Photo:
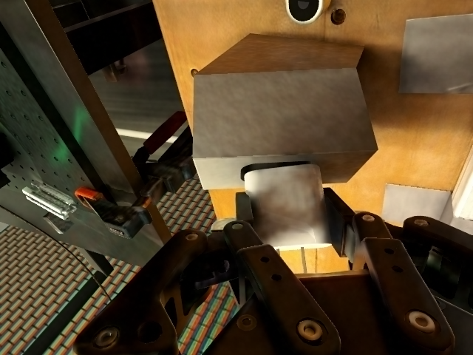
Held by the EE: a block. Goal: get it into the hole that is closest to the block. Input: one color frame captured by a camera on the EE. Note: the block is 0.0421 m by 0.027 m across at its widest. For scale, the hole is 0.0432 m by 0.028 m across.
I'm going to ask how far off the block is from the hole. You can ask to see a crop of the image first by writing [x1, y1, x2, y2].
[210, 110, 390, 290]
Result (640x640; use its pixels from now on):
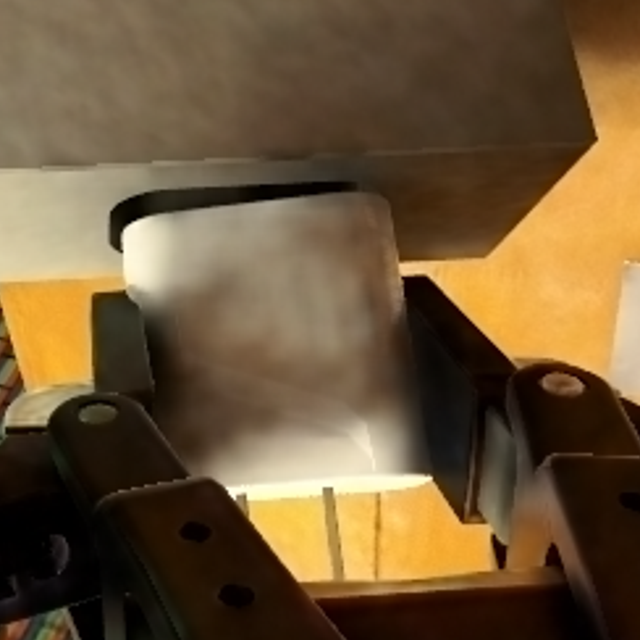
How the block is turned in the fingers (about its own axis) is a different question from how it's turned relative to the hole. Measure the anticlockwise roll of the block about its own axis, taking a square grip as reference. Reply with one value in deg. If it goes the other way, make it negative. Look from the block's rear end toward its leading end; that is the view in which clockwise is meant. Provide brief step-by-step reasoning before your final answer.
Across its leading end, its midline runs from (126,244) to (386,214)
Square in the fingers, that would run from (125,237) to (382,223)
So it's rolled about 11° anticlockwise
So: 11
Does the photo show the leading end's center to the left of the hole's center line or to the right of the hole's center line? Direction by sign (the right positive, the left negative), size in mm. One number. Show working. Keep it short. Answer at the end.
Leading end at (254,230), hole at (240,222)
Gap along the axis ≈ 1.5 mm
Pushed straight in, it lands at (253,221)
Its miss has a component of 12.7 px to the right
Scale that way ≈ 6.17 px/mm
Offset = 12.7 / 6.17 = 2.1 mm
So: 2.1
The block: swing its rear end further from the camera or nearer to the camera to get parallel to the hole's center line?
Nearer
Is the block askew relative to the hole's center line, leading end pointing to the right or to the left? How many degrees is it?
0 degrees
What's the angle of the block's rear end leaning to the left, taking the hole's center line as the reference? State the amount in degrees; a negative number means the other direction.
0
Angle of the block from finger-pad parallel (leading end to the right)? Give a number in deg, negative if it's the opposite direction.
0
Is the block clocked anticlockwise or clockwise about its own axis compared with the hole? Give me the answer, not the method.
Anticlockwise
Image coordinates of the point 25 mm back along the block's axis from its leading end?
(271,382)
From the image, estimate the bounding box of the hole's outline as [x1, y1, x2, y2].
[108, 180, 380, 257]
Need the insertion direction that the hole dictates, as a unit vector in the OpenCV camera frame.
[-0.05, -0.92, 0.39]
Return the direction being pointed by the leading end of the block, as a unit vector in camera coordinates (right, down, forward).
[-0.06, -0.95, 0.32]
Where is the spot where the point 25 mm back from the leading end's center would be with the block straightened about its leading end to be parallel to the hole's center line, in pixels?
(271,380)
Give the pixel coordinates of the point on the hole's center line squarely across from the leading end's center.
(241,231)
